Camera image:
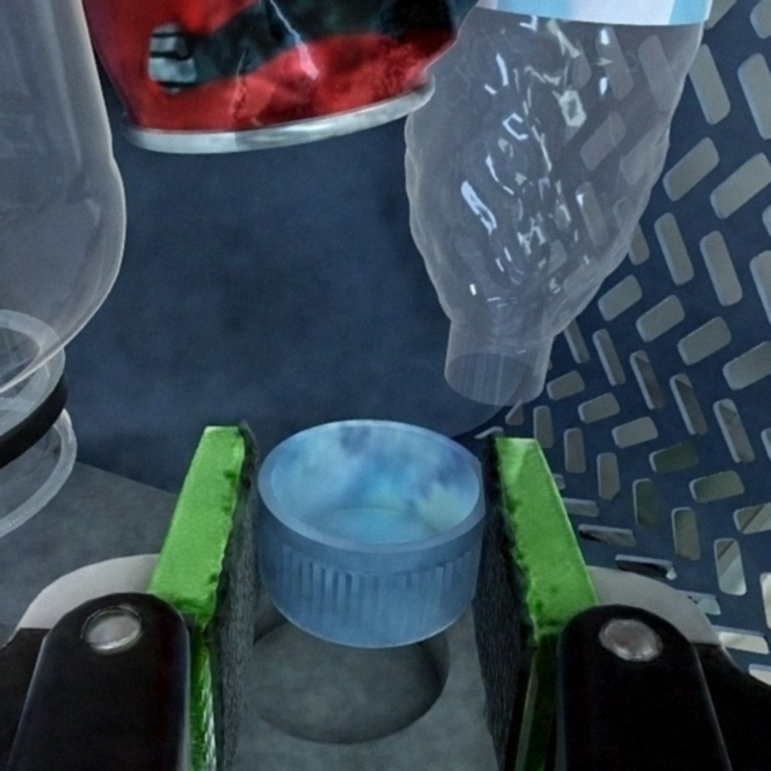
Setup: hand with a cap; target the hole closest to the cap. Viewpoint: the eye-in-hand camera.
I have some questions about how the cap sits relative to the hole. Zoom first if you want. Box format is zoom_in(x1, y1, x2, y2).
zoom_in(200, 331, 640, 771)
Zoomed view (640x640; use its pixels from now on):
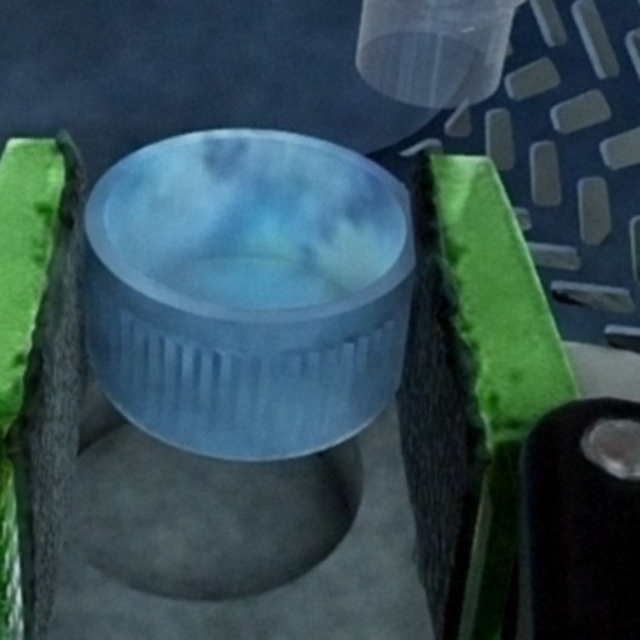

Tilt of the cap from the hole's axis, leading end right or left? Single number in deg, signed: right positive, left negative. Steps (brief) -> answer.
Leading end at x=246, y=354
10 mm back along its center line: x=252, y=270
If it were straight, that would be at x=252, y=271
The difference has a component of 0.4 px left
At about 10.88 px/mm, that's 0.4 / 10.88 = 0.0 mm
Its back end leans asin(0.0 / 10) = 0° that way
=> 0

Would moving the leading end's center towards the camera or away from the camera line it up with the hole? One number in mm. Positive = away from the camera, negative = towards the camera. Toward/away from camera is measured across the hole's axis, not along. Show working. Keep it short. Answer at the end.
Leading end at x=246, y=354, hole at x=203, y=461
Gap along the axis ≈ 21.1 mm
Pushed straight in, it lands at x=234, y=508
Its miss has a component of 44.8 px towards the camera
Scale that way ≈ 7.34 px/mm
Offset = 44.8 / 7.34 = 6.1 mm
=> 6.1

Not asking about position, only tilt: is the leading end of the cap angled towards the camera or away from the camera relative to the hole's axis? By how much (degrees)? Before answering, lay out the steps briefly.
Leading end at x=246, y=354
10 mm back along its center line: x=252, y=270
If it were straight, that would be at x=252, y=271
The difference has a component of 1.5 px away from the camera
At about 6.81 px/mm, that's 1.5 / 6.81 = 0.2 mm
Its back end leans asin(0.2 / 10) = 1° that way, so its leading end points towards the camera
=> Towards, 1 degree

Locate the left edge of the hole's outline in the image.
x=42, y=452

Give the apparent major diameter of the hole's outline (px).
324 px

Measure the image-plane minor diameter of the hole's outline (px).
248 px

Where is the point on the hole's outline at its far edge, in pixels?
x=212, y=351
